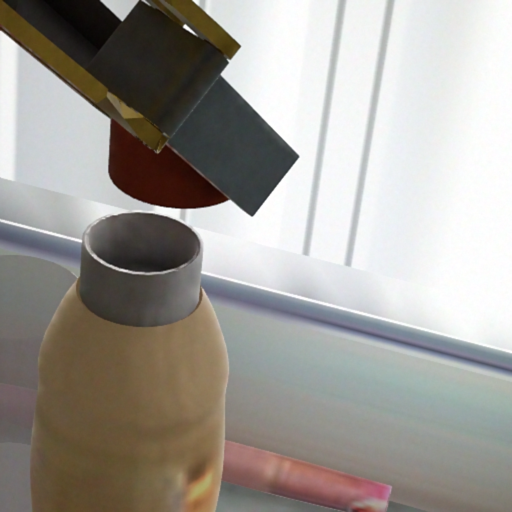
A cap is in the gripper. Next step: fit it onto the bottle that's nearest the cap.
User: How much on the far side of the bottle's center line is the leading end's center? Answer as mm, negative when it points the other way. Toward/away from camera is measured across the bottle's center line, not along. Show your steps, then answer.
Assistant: Leading end at (177, 172), bottle at (143, 241)
Gap along the axis ≈ 23.4 mm
Pushed straight on, it lands at (171, 240)
Its miss has a component of 3.4 px further from the camera
Scale that way ≈ 1.85 px/mm
Offset = 3.4 / 1.85 = 1.8 mm
Answer: 1.8

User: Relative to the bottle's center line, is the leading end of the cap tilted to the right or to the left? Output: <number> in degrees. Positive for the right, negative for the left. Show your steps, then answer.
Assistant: Leading end at (177, 172)
10 mm back along its center line: (180, 142)
If it were straight, that would be at (180, 142)
The difference has a component of 0.3 px to the left
At about 3.53 px/mm, that's 0.3 / 3.53 = 0.1 mm
Its tail end leans asin(0.1 / 10) = 1° that way, so its leading end points to the right
Answer: 1

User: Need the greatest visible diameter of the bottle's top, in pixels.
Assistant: 123

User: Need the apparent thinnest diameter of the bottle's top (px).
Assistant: 66

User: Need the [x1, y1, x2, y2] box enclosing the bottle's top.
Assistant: [81, 209, 203, 276]

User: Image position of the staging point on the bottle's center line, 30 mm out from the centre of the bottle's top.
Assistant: (149, 153)

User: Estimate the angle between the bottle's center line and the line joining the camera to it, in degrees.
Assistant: 57

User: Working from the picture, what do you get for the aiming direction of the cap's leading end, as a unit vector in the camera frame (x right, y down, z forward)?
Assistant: [-0.09, 0.84, 0.54]
